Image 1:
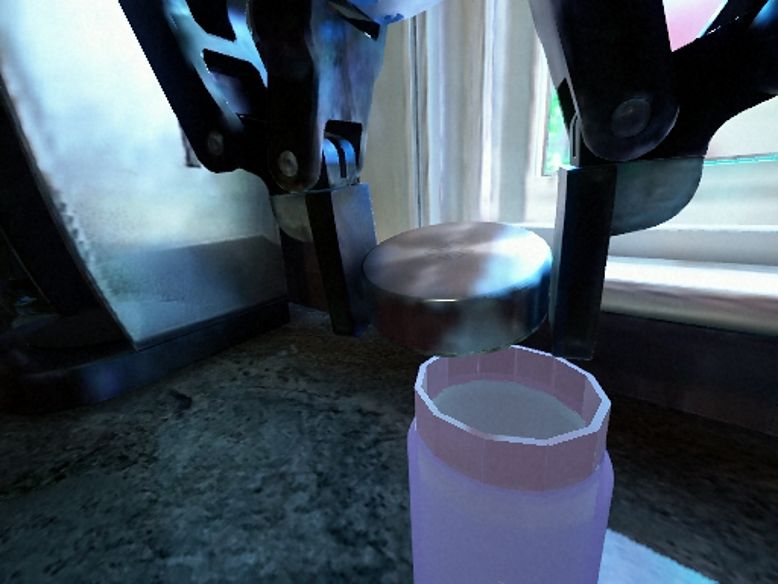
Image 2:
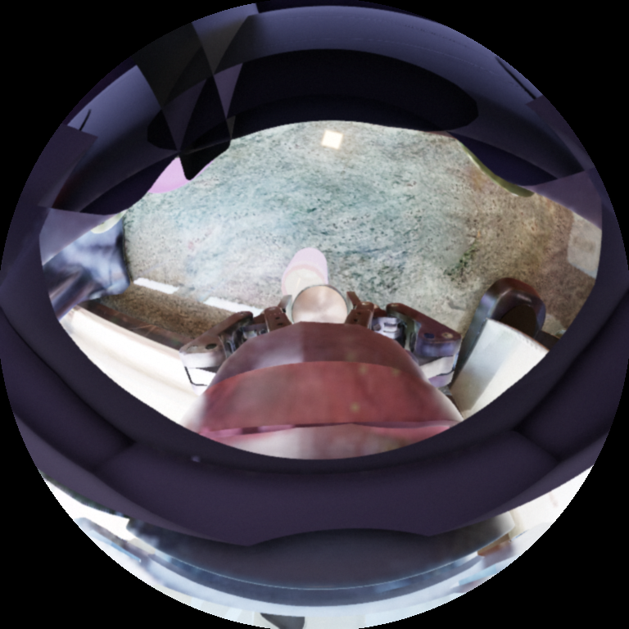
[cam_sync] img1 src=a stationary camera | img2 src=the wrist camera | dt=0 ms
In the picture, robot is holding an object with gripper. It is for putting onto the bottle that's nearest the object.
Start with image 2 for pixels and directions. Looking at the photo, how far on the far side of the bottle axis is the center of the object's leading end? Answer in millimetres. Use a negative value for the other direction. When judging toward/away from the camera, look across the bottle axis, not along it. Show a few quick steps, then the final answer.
Image 2: leading end at (320, 310), bottle at (303, 288)
Image 1: leading end at (453, 300), bottle at (504, 381)
Let g be the gap along the axis, d the offset away from image 2's camera, and s the offset to the right in image 2
s ≈ 16.2 mm
In image 2 it looks 13.7 mm out along the axis: 0.36 g + 0.93 d - 0.11 s = 13.7
In image 1 it looks 18.6 mm out along the axis: 0.86 g + 0.49 d + 0.11 s = 18.6
Solving: g = 12.9 mm, d = 11.6 mm
Final answer: 11.6
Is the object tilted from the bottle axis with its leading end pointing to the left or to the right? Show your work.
Leading end at (320, 310)
10 mm back along its center line: (319, 312)
If it were straight, that would be at (319, 315)
The difference has a component of 0.4 px to the left
At about 1.27 px/mm, that's 0.4 / 1.27 = 0.3 mm
Its tail end leans asin(0.3 / 10) = 2° that way, so its leading end points to the right
Final answer: Right
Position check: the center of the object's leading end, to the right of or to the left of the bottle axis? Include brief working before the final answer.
Leading end at (320, 310), bottle at (303, 288)
Gap along the axis ≈ 12.7 mm
Pushed straight on, it lands at (320, 303)
Its miss has a component of 18.7 px to the right
Scale that way ≈ 1.15 px/mm
Offset = 18.7 / 1.15 = 16.3 mm
Final answer: Right
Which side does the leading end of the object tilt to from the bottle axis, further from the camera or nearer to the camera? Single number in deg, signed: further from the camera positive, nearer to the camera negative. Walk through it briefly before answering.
If it were straight, the object would be seen about 26° from end-on
It's seen about 11° from end-on
Its tail end leans 26 - 11 = 15° nearer to the camera, so its leading end points further from the camera
Final answer: 15
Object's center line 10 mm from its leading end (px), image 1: (450, 266)
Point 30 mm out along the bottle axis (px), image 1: (510, 242)
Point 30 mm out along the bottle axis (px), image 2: (299, 303)
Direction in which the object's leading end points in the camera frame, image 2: [0.04, -0.21, 0.98]
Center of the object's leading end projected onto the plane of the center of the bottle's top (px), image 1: (453, 345)
